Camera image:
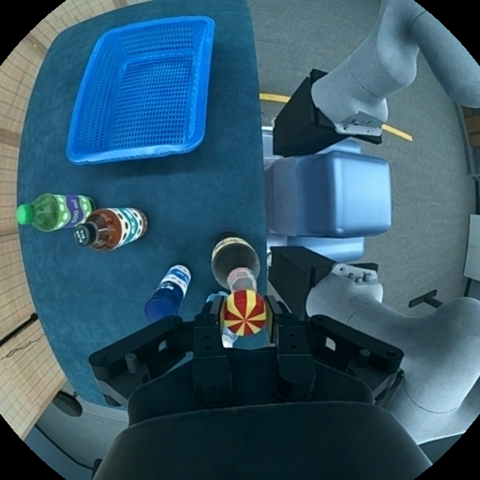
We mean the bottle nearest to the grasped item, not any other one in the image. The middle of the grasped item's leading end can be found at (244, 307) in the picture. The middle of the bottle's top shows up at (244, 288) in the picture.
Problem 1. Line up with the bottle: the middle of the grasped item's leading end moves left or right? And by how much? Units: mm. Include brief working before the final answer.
Leading end at (244, 307), bottle at (244, 288)
Gap along the axis ≈ 38.9 mm
Pushed straight on, it lands at (238, 288)
Its miss has a component of 5.2 px left
Scale that way ≈ 1.06 px/mm
Offset = 5.2 / 1.06 = 4.9 mm
Final answer: 4.9 mm right
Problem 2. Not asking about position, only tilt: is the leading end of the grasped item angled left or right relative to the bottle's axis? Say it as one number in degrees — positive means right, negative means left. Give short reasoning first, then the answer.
Leading end at (244, 307)
10 mm back along its center line: (244, 314)
If it were straight, that would be at (246, 314)
The difference has a component of 1.6 px left
At about 1.38 px/mm, that's 1.6 / 1.38 = 1.2 mm
Its rear end leans asin(1.2 / 10) = 7° that way, so its leading end points right
Final answer: 7
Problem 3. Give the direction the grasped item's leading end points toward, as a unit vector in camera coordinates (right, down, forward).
[-0.01, -0.19, 0.98]
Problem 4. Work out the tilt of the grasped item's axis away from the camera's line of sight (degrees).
30
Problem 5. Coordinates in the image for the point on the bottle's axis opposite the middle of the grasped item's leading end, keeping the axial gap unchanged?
(250, 307)
